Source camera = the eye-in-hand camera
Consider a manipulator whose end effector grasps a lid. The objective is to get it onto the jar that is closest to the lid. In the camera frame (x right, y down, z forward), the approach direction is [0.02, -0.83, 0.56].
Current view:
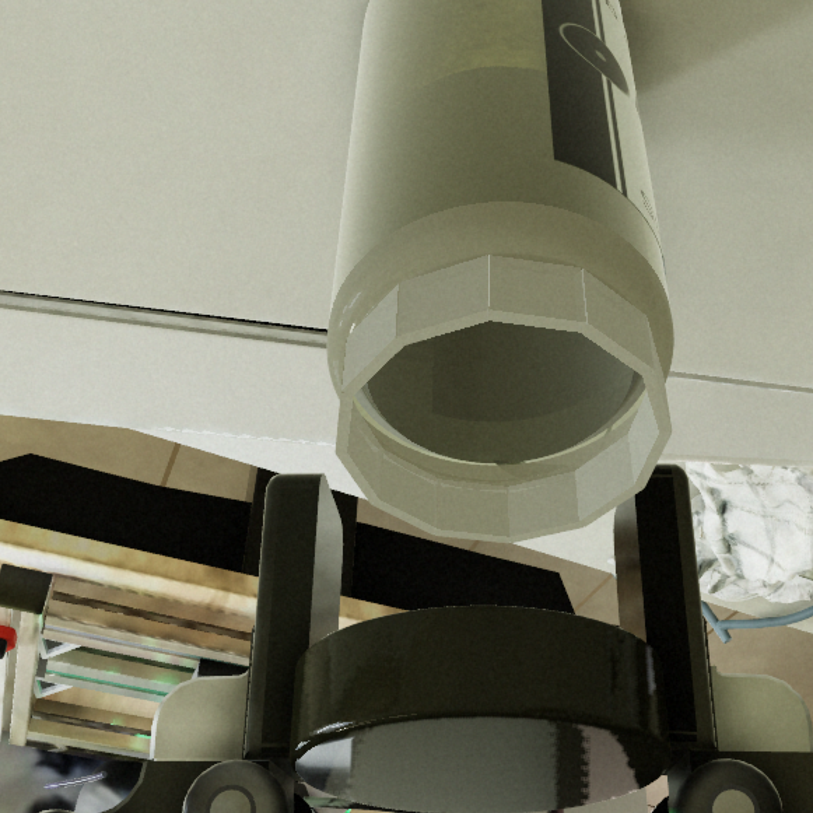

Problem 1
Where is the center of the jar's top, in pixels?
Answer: [500, 442]
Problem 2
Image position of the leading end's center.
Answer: [477, 679]
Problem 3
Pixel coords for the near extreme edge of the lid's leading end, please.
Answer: [474, 604]
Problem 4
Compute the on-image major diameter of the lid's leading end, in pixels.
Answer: 366 px
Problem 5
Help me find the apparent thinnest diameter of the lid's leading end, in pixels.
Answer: 129 px
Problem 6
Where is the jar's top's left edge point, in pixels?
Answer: [334, 445]
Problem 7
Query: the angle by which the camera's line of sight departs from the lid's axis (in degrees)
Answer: 70°
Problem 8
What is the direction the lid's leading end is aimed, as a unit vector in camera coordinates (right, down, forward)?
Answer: [0.00, -0.90, 0.43]
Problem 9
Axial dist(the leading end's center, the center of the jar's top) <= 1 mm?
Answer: no
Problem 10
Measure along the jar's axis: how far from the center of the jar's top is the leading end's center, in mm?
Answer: 19.1 mm
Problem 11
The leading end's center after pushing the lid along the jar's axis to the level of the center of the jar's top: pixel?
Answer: [477, 554]
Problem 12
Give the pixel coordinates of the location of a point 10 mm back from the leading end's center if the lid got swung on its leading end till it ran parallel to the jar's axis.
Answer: [478, 754]
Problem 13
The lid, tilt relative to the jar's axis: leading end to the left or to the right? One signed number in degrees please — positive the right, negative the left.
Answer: 0
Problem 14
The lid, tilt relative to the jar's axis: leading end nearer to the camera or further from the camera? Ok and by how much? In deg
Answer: nearer, 9°
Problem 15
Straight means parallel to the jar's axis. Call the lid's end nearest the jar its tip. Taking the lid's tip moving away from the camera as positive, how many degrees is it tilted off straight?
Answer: -9°
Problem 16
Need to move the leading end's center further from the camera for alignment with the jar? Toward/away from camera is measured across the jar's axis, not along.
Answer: no
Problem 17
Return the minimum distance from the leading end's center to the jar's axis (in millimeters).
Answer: 21.9 mm
